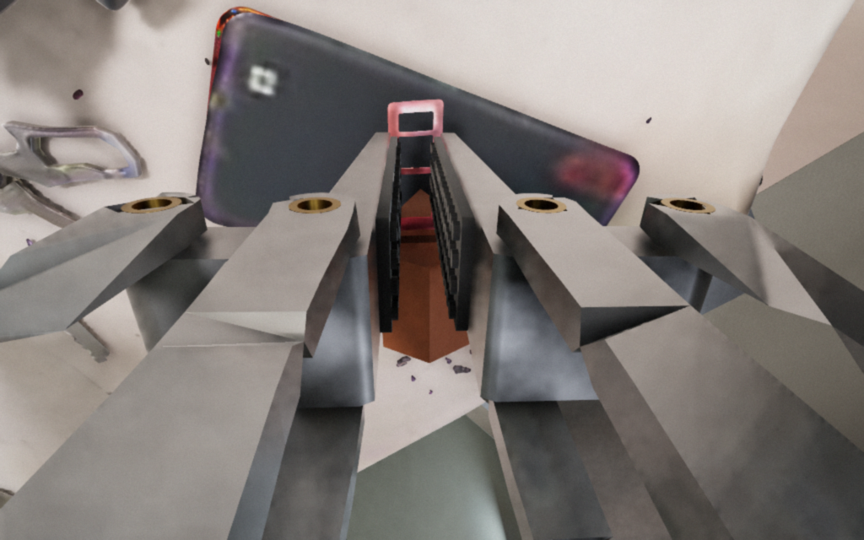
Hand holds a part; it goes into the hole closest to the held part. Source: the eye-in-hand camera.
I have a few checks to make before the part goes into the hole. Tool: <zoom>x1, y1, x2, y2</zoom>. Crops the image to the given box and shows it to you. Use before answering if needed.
<zoom>330, 60, 550, 280</zoom>
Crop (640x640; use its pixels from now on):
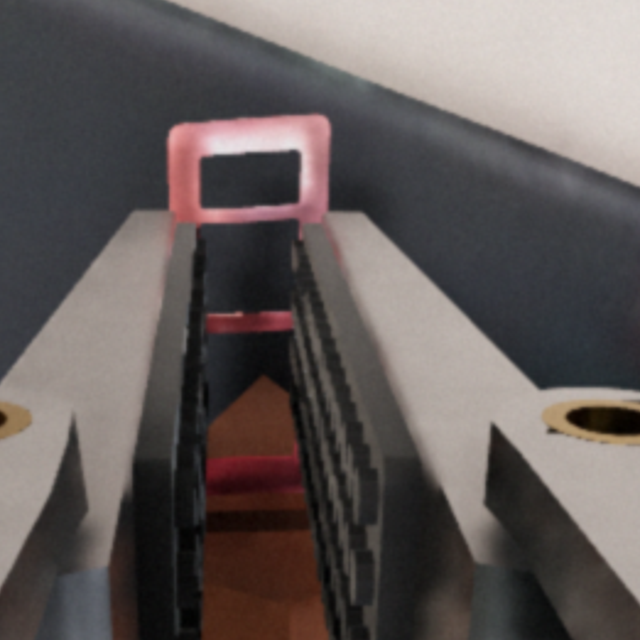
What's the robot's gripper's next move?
Tilt the part's rear end 9 deg closer to the camera, pivoting on its leading end. Shift the part 3.8 mm right and 2.1 mm closer to the camera. Then guide it straight in.
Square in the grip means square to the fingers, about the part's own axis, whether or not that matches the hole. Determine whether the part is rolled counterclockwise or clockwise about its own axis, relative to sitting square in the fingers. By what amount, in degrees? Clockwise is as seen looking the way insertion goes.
0 deg
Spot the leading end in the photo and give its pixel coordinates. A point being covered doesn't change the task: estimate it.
[245, 495]
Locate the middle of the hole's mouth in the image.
[280, 520]
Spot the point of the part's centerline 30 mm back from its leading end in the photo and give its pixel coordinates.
[239, 215]
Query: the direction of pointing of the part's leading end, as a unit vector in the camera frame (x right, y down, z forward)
[0.00, 0.92, 0.39]
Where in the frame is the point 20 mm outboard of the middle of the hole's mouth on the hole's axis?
[280, 348]
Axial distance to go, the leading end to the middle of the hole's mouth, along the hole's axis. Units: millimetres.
2.0 mm
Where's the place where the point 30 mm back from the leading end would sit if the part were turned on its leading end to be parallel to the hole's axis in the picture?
[240, 224]
